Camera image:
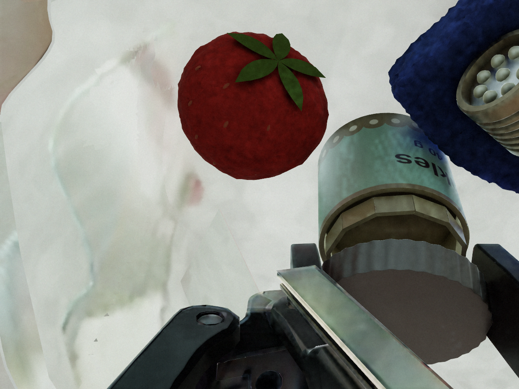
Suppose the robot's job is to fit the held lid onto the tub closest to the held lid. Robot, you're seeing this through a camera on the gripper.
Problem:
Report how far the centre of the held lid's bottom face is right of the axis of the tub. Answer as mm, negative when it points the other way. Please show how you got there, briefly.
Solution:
Leading end at (397,293), tub at (395,262)
Gap along the axis ≈ 13.6 mm
Pushed straight on, it lands at (392,258)
Its miss has a component of 2.4 px left
Scale that way ≈ 3.35 px/mm
Offset = 2.4 / 3.35 = 0.7 mm
=> -0.7

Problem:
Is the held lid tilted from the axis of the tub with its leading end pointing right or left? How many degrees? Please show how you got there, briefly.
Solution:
Leading end at (397,293)
10 mm back along its center line: (397,323)
If it were straight, that would be at (401,321)
The difference has a component of 3.8 px left
At about 3.75 px/mm, that's 3.8 / 3.75 = 1.0 mm
Its back end leans asin(1.0 / 10) = 6° that way, so its leading end points right
=> right, 6°

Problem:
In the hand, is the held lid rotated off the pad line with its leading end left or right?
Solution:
right

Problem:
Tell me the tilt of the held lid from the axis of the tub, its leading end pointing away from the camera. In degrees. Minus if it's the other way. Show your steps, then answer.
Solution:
Leading end at (397,293)
10 mm back along its center line: (397,323)
If it were straight, that would be at (401,321)
The difference has a component of 2.0 px away from the camera
At about 2.28 px/mm, that's 2.0 / 2.28 = 0.9 mm
Its back end leans asin(0.9 / 10) = 5° that way, so its leading end points toward the camera
=> -5
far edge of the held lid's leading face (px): (404,337)
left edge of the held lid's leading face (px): (313,294)
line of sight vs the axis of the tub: 47°
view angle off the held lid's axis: 55°
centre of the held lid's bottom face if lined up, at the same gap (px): (400,297)
